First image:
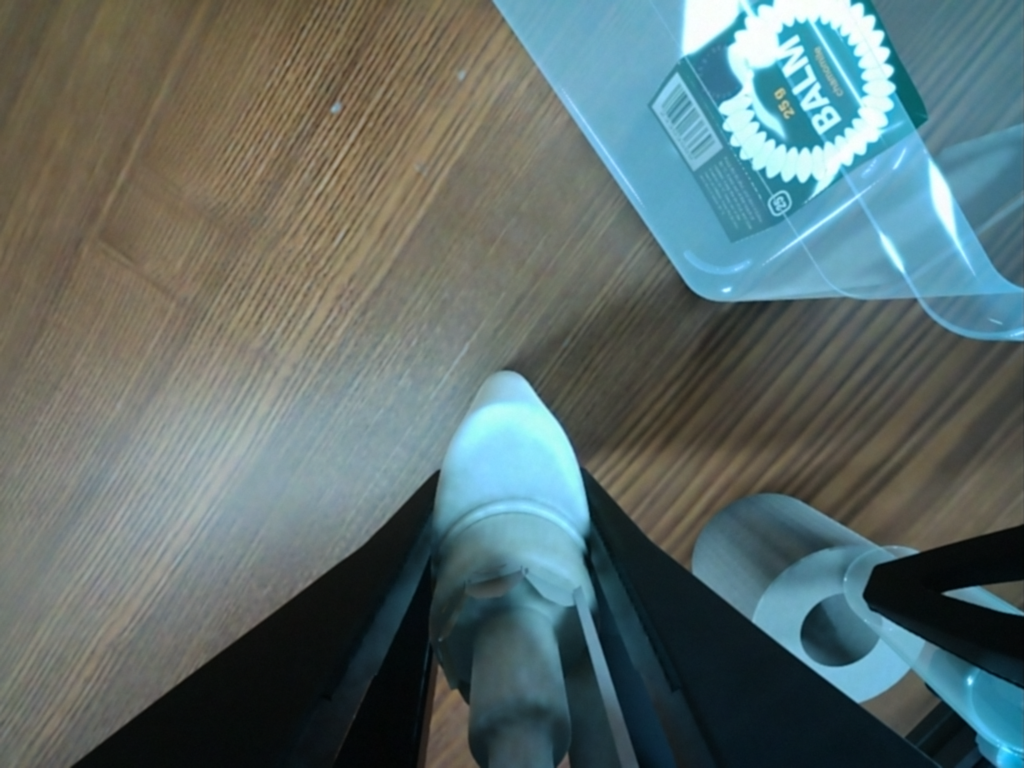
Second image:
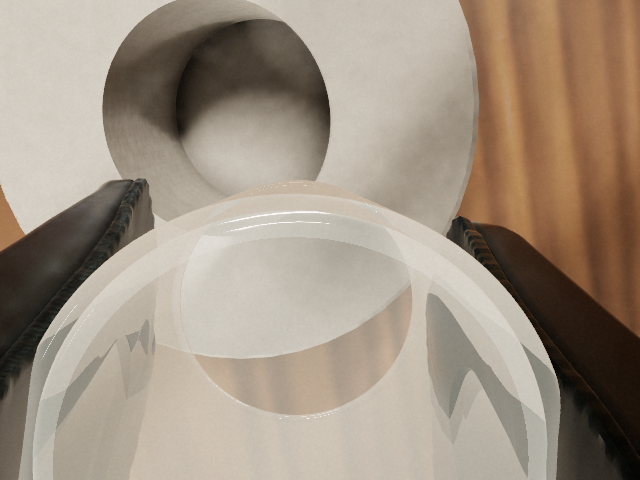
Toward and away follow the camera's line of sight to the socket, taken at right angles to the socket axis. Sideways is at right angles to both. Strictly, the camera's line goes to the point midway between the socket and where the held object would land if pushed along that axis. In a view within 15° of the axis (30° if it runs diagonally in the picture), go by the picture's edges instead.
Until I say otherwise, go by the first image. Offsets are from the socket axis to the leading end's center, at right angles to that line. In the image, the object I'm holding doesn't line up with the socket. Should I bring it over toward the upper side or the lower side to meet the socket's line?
lower
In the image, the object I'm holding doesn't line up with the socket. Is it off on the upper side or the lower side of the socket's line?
upper
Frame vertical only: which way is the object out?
Toward the top
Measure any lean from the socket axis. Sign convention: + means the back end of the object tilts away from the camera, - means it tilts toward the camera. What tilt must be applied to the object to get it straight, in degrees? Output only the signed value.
+12
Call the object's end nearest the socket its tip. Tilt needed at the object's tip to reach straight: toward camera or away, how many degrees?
Toward, 12°
